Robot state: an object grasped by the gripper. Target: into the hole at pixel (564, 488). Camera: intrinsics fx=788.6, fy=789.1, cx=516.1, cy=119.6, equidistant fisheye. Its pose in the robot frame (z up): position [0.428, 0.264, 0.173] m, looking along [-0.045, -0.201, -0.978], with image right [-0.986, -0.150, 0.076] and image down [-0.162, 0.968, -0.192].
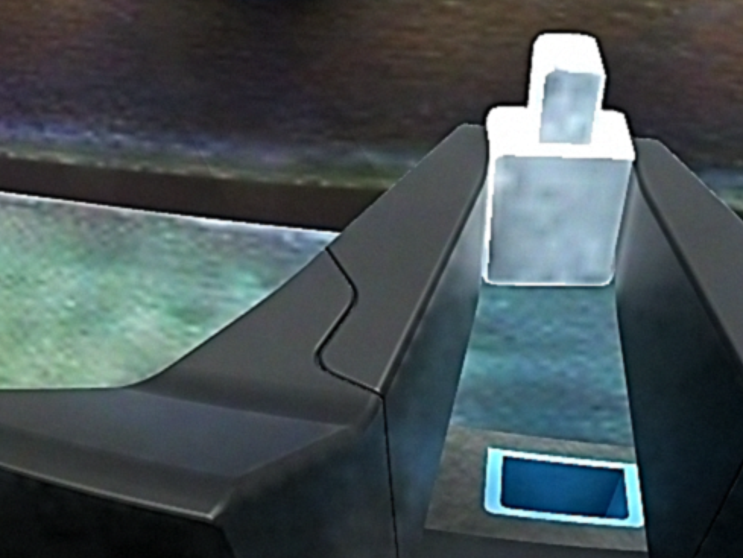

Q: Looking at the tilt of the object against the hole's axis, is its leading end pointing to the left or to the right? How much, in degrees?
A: Right, 3 deg

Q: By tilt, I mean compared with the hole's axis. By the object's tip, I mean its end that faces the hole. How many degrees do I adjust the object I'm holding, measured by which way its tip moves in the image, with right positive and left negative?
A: -3°

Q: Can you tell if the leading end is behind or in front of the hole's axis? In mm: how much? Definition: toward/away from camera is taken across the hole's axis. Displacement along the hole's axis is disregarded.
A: Behind, 11.3 mm

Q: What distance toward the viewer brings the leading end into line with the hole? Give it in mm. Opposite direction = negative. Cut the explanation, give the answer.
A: +11.3

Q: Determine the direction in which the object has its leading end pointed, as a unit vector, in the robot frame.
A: [-0.09, 0.71, -0.70]

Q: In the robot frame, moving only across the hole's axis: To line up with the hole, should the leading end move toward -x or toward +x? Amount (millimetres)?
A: -x, 8.3 mm

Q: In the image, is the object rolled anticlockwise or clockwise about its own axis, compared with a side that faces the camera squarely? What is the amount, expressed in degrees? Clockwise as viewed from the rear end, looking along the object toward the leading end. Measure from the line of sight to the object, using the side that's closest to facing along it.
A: Anticlockwise, 9 deg

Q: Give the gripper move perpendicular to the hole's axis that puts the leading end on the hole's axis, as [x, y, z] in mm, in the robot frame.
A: [-8.3, 7.4, 10.8]

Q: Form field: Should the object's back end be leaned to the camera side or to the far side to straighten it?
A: The back end should be leaned 11° to the far side.

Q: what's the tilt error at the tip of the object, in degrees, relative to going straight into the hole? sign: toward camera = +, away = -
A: -11°

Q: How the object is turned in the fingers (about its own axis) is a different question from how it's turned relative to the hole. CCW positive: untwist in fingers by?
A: -5°

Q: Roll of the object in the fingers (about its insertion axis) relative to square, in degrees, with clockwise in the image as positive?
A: -5°

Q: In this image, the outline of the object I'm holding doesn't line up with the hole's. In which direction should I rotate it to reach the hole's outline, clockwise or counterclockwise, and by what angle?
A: Clockwise, 5°.

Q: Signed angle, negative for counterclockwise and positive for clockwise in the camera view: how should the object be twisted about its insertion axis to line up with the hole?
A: 5°

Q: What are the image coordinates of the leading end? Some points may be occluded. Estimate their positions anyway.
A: [544, 264]

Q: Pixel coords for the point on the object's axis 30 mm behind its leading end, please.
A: [569, 67]

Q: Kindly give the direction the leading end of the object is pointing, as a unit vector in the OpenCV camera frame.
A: [-0.07, 0.84, 0.54]

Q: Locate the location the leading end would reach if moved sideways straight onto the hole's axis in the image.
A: [613, 332]

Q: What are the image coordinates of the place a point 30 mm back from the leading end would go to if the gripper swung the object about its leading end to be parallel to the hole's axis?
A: [591, 51]

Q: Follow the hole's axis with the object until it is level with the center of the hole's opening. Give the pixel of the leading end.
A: [509, 418]
